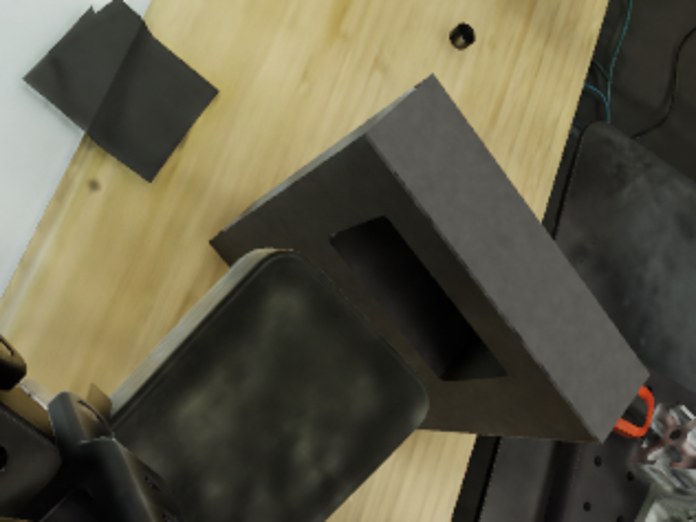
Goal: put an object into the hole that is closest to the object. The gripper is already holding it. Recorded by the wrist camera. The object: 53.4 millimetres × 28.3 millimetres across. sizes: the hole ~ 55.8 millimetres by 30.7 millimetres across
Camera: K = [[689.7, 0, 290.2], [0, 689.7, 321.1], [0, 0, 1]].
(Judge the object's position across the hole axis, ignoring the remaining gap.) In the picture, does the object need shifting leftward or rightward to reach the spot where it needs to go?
It needs shifting rightward.
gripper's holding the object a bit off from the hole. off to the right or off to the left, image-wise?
to the left
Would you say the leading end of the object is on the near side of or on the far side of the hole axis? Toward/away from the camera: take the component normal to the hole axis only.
Near side
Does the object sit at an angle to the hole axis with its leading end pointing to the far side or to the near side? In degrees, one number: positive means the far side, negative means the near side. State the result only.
-15.4
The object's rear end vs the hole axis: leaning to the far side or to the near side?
Far side
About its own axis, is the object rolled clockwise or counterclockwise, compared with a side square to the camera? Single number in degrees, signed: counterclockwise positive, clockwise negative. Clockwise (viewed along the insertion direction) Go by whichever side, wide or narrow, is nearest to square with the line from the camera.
-15.1
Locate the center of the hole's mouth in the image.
(414, 305)
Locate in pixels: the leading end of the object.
(352, 312)
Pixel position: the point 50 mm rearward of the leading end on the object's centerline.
(201, 467)
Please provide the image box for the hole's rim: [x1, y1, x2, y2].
[325, 211, 512, 381]
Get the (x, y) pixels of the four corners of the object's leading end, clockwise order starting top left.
(275, 245), (301, 240), (438, 388), (393, 370)
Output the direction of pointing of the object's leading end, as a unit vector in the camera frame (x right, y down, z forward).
[0.70, -0.71, 0.10]
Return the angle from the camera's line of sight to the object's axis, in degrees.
79.9°
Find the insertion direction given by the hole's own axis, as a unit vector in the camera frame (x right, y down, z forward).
[0.66, -0.65, 0.36]
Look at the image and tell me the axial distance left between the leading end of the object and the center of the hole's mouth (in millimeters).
23 mm
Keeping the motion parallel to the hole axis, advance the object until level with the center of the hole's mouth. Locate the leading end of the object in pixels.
(411, 252)
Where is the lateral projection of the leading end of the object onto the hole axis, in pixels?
(361, 363)
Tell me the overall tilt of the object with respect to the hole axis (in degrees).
15.4°
